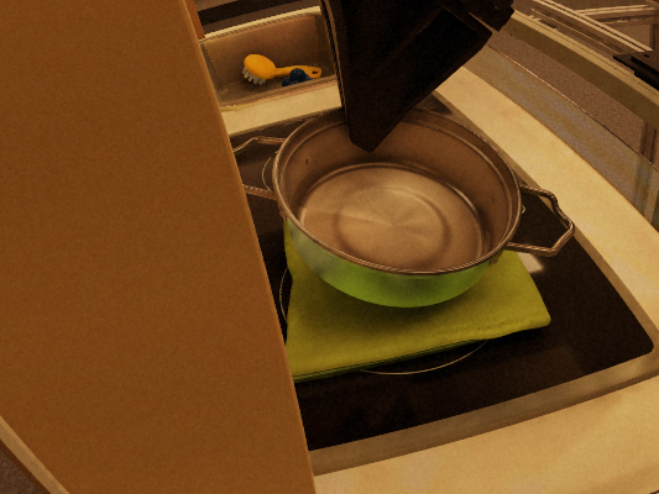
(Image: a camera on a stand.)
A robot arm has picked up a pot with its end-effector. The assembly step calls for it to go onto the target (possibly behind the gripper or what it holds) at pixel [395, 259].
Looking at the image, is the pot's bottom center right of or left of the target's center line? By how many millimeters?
Left, 0.7 mm
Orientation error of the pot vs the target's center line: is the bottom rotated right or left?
Left
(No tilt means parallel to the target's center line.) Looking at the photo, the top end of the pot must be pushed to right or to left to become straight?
left
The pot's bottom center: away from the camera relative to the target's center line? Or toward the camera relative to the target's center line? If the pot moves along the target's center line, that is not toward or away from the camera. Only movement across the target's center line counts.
Away
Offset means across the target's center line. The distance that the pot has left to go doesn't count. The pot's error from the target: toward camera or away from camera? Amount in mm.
Away from camera, 1.4 mm.
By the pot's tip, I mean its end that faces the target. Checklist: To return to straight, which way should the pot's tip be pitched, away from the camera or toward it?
The tip should be pitched 9° toward the camera.
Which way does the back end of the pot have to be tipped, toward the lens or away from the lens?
Away from the lens
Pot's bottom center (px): [391, 227]
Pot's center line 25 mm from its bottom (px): [398, 182]
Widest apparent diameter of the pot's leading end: 195 px
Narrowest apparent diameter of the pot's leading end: 141 px
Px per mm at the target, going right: 2.2
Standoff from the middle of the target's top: 15.9 mm
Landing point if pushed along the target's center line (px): [393, 257]
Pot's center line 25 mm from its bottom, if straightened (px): [387, 176]
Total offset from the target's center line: 1.6 mm
